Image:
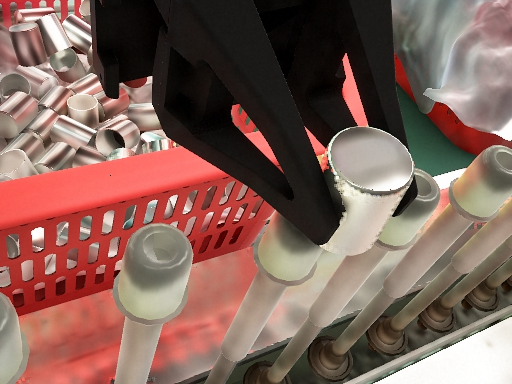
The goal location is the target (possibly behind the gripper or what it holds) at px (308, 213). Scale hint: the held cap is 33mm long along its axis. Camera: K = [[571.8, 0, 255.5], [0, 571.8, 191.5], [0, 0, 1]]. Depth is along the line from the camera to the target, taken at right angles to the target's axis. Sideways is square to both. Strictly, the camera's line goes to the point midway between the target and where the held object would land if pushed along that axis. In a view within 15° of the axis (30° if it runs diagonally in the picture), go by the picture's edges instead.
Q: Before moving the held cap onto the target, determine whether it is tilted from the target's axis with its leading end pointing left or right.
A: Right
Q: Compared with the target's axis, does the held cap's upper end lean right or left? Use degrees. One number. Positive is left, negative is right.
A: 4
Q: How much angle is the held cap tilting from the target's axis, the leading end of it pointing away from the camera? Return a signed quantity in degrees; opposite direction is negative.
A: 5
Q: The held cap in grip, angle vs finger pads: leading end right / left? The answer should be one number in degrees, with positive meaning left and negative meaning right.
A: 0
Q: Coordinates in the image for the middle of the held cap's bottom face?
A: [341, 221]
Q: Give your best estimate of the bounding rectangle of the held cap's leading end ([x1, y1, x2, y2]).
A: [302, 189, 379, 255]
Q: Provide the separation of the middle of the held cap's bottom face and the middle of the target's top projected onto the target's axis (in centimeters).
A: 0.4 cm
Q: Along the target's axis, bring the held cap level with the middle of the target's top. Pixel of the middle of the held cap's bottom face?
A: [336, 228]
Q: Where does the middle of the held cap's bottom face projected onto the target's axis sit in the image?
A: [312, 206]
